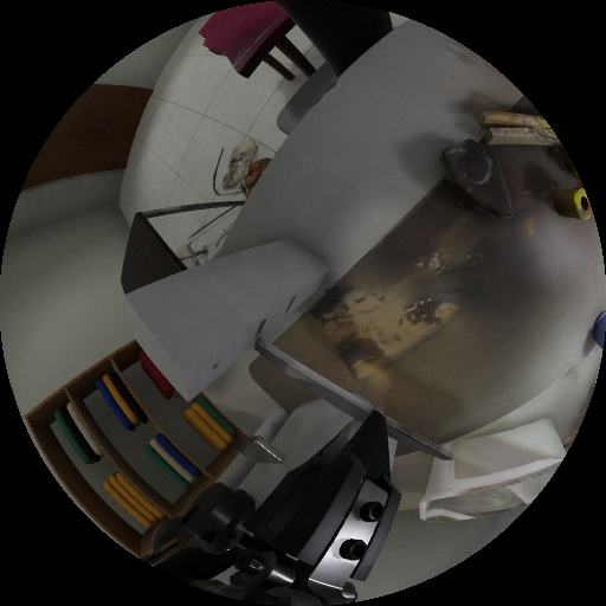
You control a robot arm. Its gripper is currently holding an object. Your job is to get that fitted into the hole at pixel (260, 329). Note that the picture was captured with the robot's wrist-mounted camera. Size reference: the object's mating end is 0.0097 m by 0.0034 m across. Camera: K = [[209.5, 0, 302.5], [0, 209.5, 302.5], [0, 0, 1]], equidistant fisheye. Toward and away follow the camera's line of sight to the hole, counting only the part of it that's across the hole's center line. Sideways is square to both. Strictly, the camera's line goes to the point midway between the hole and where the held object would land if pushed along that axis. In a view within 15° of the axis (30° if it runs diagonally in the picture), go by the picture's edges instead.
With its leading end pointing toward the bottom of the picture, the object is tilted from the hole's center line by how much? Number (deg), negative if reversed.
+2
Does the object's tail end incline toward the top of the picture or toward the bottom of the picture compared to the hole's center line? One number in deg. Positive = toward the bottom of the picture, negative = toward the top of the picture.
-2
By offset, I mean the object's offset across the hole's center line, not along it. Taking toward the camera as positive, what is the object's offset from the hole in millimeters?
-8.7 mm
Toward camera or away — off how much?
8.7 mm away from the camera.
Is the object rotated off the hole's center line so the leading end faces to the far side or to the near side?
Far side
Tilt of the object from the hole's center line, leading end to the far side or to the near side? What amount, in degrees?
Far side, 3°
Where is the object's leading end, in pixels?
[256, 342]
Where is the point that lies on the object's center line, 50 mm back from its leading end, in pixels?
[360, 411]
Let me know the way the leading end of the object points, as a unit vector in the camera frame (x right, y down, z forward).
[-0.82, -0.53, 0.21]
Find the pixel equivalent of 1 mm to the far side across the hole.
0.7
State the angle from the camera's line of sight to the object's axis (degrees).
74°
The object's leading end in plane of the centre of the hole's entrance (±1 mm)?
Yes
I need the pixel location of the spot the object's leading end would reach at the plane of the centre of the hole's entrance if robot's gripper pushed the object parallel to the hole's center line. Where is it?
[256, 342]
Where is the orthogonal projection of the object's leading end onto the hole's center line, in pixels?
[260, 329]
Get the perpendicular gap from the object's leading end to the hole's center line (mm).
9.9 mm
